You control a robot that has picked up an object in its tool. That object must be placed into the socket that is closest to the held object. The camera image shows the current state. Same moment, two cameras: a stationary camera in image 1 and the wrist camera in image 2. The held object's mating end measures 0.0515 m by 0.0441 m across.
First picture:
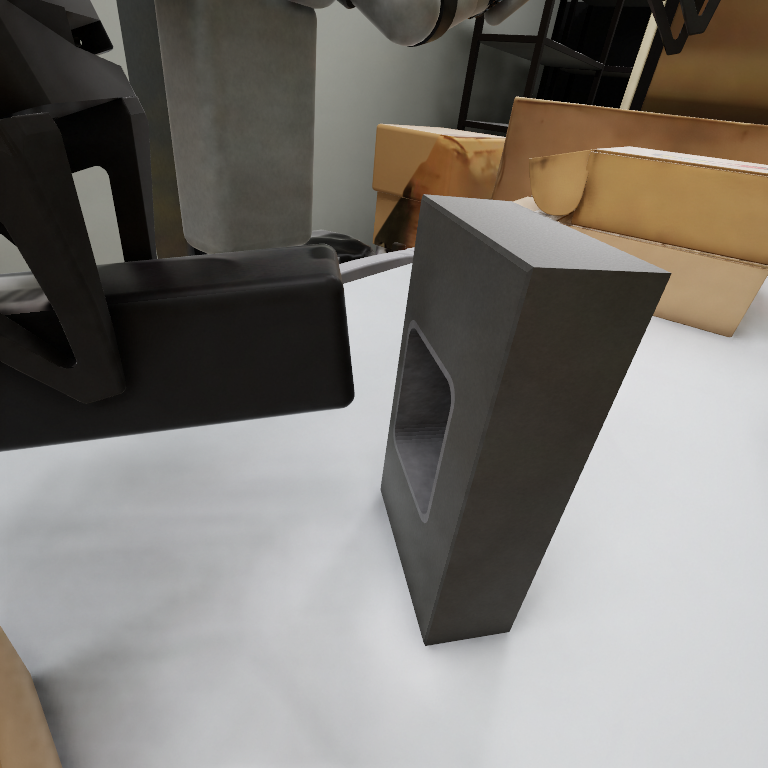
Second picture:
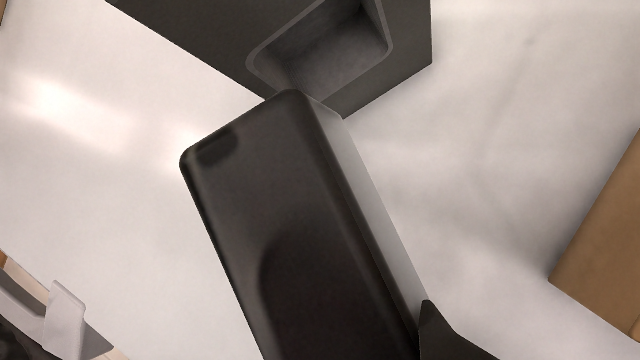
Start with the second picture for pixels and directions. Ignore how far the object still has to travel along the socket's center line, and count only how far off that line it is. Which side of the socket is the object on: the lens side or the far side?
the lens side
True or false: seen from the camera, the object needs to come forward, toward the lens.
False
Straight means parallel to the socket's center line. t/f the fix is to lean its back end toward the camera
true
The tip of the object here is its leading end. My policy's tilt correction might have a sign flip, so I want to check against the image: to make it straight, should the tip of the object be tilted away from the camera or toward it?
The tip should be tilted away from the camera.
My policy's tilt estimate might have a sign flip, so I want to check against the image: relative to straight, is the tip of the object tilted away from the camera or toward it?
The tip is tilted toward the camera.
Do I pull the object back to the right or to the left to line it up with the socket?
right
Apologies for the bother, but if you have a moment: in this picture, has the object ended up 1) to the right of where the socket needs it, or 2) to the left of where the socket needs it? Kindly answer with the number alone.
2
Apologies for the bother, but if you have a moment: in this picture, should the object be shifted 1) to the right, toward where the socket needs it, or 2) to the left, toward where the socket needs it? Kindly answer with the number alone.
1
